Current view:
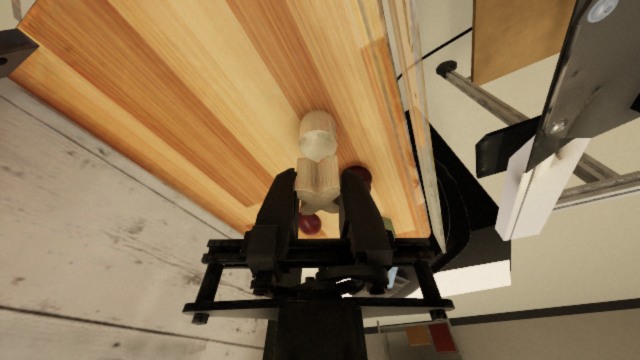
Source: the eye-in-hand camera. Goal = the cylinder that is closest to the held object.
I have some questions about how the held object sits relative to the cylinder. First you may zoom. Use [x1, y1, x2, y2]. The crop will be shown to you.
[240, 100, 360, 220]
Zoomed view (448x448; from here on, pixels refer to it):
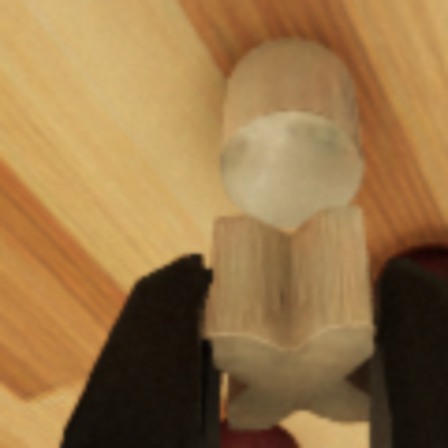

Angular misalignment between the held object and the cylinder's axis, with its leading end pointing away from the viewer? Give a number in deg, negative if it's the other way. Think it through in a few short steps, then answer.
If it were straight, the held object would be seen about 42° from end-on
It's seen about 46° from end-on
Its back end leans 46 - 42 = 4° away from the viewer, so its leading end points toward the viewer
=> -4

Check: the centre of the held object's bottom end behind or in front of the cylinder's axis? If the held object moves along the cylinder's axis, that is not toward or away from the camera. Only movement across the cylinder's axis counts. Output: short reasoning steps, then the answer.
Leading end at (294, 264), cylinder at (291, 173)
Gap along the axis ≈ 28.9 mm
Pushed straight on, it lands at (293, 167)
Its miss has a component of 6.7 px toward the viewer
Scale that way ≈ 4.21 px/mm
Offset = 6.7 / 4.21 = 1.6 mm
=> in front

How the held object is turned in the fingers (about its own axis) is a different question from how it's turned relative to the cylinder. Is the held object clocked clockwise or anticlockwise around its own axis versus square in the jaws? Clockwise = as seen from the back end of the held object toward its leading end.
anticlockwise

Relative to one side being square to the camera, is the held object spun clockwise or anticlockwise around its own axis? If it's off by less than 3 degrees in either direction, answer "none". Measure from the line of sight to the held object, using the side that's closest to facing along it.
anticlockwise

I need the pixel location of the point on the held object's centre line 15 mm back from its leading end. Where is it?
(295, 333)

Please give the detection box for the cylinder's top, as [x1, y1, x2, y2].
[218, 108, 364, 230]

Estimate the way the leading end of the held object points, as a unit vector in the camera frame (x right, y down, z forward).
[-0.01, -0.75, 0.66]

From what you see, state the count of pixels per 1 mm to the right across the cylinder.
5.0

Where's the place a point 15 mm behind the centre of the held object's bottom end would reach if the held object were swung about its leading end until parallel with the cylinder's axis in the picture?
(295, 329)

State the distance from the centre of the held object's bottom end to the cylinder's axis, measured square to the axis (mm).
1.6
